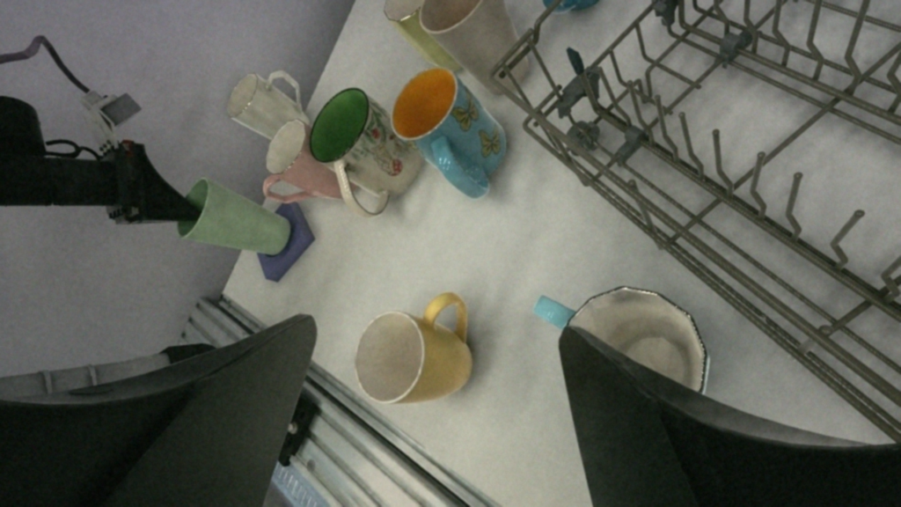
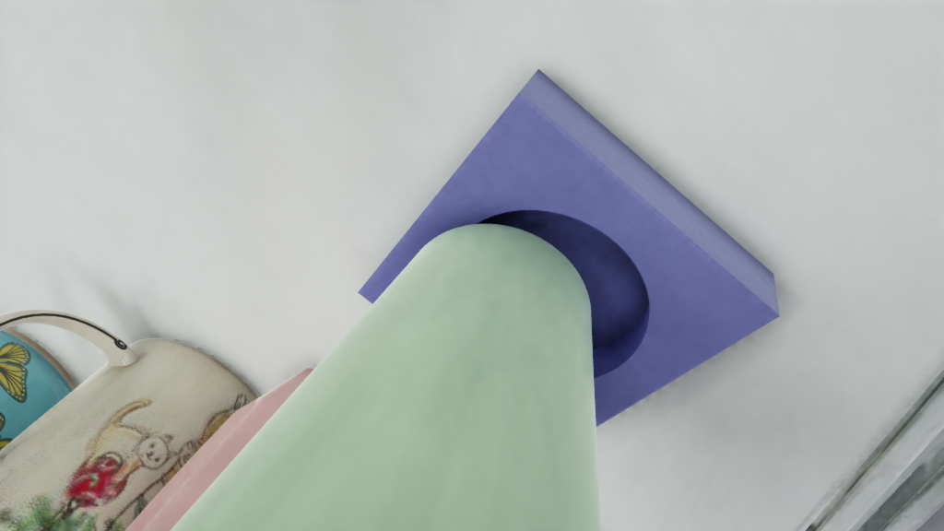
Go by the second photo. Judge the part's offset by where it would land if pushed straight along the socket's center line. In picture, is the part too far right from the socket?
No
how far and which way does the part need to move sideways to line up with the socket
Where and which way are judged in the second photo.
13 mm right
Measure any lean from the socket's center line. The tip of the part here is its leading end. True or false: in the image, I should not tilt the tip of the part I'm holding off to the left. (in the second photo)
True
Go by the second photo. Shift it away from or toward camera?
Toward
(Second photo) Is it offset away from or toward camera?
Away
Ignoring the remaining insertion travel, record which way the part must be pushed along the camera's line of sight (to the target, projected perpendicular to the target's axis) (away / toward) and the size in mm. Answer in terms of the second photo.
Toward, 4 mm
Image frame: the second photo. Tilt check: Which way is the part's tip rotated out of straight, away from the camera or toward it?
The tip is rotated 2° away from the camera.
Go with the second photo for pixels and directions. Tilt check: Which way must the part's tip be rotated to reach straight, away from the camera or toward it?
The tip must be rotated 2° toward the camera.
